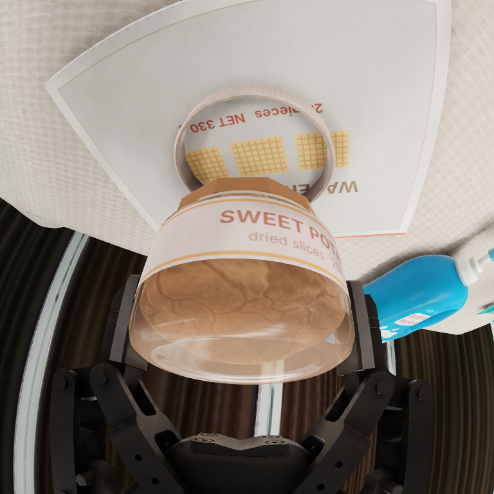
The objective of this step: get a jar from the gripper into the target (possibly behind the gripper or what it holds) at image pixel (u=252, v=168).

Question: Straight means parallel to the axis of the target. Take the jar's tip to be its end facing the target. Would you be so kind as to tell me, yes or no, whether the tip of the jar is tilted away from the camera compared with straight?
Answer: Yes

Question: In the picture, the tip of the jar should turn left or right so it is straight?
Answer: right

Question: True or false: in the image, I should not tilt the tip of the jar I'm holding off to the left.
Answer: True

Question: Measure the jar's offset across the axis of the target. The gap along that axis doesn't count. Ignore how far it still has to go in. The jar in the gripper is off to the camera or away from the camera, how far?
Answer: Away from the camera, 22.8 mm.

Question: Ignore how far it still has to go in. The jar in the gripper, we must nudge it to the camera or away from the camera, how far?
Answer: To the camera, 22.8 mm.
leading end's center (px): (245, 240)
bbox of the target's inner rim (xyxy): [178, 98, 329, 218]
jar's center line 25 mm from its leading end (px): (243, 282)
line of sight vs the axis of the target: 38°
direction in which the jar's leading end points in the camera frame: [0.03, -0.75, 0.66]
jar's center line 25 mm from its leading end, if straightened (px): (239, 285)
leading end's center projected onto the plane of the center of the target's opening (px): (250, 200)
